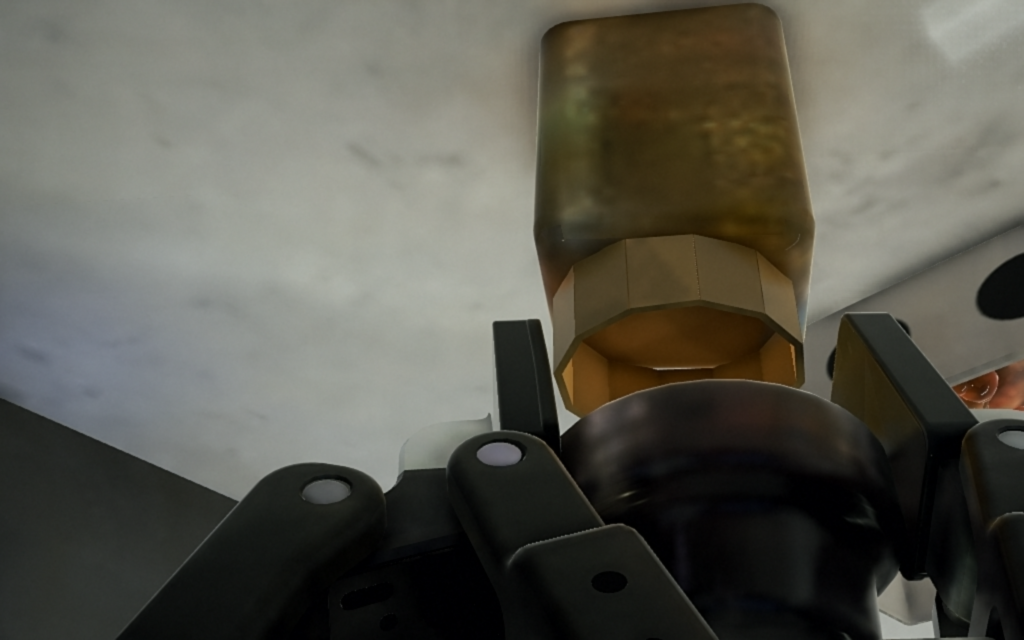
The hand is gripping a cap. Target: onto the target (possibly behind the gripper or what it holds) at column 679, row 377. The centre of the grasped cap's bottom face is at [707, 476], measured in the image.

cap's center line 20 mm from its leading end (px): [722, 608]
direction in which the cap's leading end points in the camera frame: [0.03, -0.71, 0.70]
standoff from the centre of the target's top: 24.1 mm
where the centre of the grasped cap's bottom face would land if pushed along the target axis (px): [693, 333]
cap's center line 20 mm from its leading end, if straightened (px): [721, 617]
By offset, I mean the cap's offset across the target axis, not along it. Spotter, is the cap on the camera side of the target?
Yes
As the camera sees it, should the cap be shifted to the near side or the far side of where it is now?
the far side
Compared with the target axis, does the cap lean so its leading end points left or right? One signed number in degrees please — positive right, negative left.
-1
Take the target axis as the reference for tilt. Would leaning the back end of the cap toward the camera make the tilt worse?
Yes
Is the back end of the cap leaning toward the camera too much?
Yes
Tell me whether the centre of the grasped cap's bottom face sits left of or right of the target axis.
right
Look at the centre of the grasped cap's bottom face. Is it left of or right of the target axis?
right
